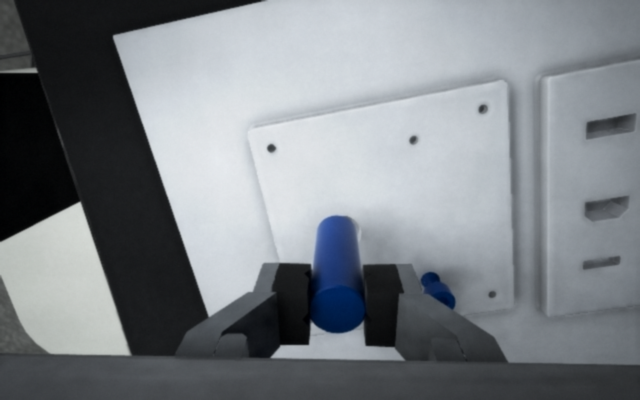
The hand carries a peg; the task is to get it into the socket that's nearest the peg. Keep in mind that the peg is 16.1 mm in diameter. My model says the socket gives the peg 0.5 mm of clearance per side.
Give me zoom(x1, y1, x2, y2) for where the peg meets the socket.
zoom(260, 150, 470, 360)
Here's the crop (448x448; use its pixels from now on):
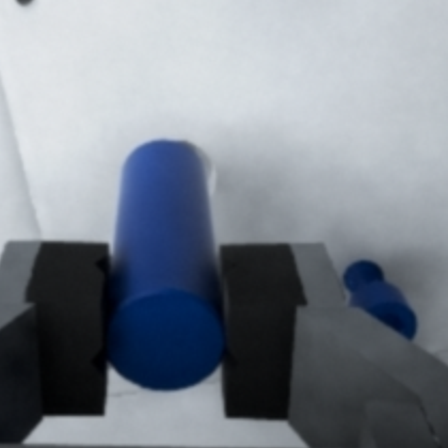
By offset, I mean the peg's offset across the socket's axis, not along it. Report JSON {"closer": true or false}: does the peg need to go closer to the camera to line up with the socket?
{"closer": false}
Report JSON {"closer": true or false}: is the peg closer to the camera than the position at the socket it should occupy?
{"closer": true}
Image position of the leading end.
(163, 178)
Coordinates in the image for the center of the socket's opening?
(176, 177)
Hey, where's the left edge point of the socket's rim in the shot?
(136, 178)
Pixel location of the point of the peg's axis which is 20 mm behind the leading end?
(163, 231)
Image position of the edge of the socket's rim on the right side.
(215, 176)
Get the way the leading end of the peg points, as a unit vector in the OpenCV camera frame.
[0.04, -0.35, 0.94]
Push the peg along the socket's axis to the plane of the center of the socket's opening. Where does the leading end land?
(162, 133)
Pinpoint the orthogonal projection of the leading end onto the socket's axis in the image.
(178, 228)
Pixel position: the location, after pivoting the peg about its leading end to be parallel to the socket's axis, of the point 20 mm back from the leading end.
(164, 228)
